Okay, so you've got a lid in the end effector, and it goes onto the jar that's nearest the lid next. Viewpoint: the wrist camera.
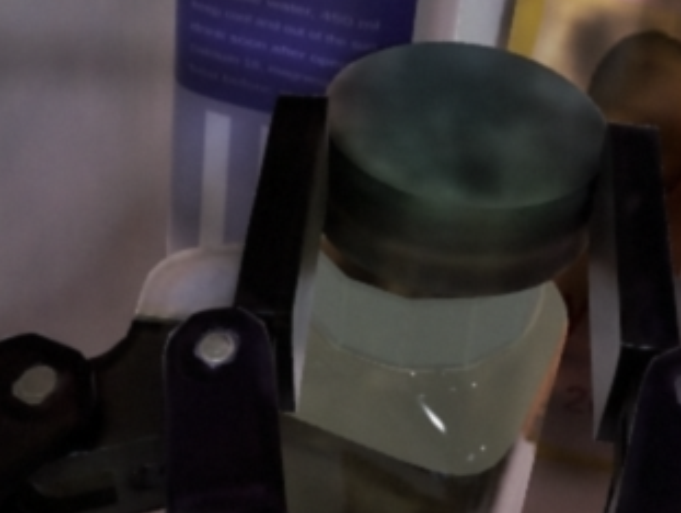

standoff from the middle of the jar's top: 0.0021 m
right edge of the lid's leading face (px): [595, 221]
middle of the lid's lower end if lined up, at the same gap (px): [425, 208]
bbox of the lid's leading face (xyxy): [309, 118, 592, 297]
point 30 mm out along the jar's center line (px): [445, 51]
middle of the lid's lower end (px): [451, 198]
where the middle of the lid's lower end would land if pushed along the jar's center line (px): [450, 209]
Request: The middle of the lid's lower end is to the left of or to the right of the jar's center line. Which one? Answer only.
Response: right
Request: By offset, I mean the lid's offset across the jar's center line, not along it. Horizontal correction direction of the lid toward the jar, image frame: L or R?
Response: L
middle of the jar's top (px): [423, 219]
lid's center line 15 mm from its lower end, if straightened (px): [463, 118]
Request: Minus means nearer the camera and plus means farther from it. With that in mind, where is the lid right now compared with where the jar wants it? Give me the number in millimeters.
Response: +3.3 mm
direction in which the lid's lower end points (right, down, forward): [-0.13, 0.88, 0.45]
